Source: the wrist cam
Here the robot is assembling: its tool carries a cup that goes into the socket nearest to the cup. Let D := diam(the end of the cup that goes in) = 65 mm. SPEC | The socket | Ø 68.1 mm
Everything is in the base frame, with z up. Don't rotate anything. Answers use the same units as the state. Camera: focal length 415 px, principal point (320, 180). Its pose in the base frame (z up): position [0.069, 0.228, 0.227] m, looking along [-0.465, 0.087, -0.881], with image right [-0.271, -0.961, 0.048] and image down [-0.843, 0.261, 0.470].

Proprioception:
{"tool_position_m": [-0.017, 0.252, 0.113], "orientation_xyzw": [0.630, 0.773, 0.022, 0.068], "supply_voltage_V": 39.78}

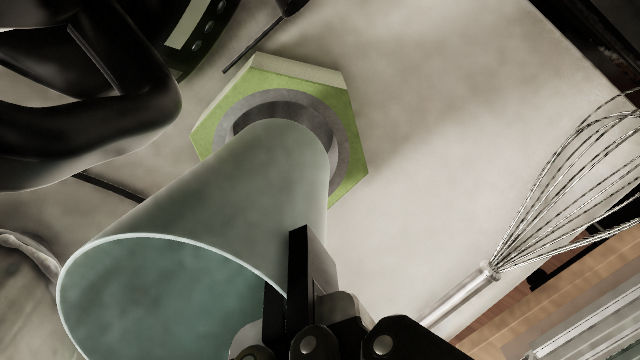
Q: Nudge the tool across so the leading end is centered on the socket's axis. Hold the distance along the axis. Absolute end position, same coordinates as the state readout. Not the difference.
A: [-0.017, 0.252, 0.113]
